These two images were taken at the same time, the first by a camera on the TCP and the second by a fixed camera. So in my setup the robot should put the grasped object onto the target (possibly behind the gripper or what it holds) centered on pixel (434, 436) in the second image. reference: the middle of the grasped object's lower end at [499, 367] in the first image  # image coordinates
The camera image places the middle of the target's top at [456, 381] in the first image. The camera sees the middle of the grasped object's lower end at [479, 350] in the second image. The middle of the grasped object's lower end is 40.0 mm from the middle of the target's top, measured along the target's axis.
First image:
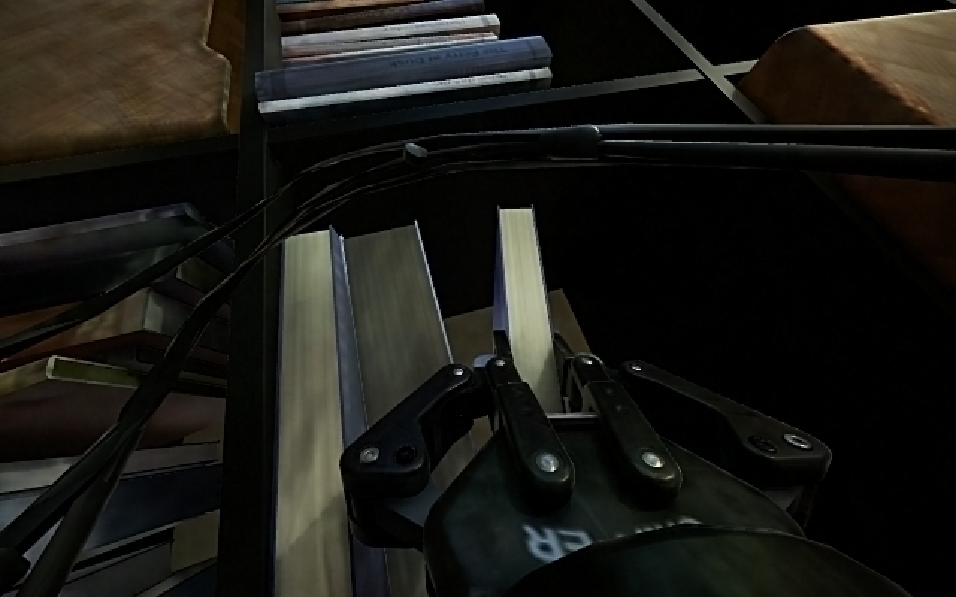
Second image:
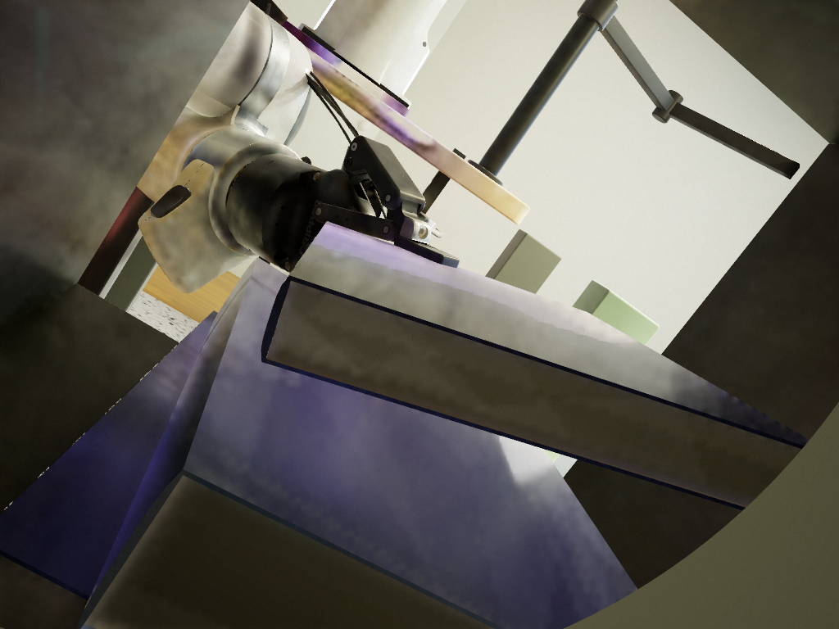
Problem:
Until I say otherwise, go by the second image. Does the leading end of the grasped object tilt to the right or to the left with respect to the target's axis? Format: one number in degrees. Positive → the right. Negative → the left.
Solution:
16
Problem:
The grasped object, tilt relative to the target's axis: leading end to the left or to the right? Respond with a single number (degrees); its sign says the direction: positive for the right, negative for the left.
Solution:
16
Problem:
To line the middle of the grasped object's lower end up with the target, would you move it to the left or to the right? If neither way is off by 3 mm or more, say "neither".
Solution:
Right
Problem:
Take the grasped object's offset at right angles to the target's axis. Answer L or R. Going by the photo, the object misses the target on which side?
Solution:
L
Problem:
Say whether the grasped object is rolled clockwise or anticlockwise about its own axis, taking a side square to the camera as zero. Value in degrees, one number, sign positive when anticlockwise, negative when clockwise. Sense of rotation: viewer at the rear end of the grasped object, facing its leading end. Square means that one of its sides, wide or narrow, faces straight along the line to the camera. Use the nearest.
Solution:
14
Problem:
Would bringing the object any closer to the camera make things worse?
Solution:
No
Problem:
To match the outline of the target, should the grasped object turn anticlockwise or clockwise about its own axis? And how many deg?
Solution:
Anticlockwise, 6°
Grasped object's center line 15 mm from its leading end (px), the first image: [515, 366]
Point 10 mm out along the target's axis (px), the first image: [466, 378]
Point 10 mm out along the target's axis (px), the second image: [448, 418]
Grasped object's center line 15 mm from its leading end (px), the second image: [490, 319]
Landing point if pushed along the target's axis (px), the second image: [427, 419]
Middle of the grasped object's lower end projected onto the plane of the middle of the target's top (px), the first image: [456, 379]
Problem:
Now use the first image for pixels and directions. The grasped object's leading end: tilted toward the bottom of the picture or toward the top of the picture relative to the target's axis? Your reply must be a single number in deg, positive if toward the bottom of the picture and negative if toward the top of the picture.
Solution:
-14
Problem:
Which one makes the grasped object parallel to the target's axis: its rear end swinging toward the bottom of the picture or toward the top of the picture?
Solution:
Up
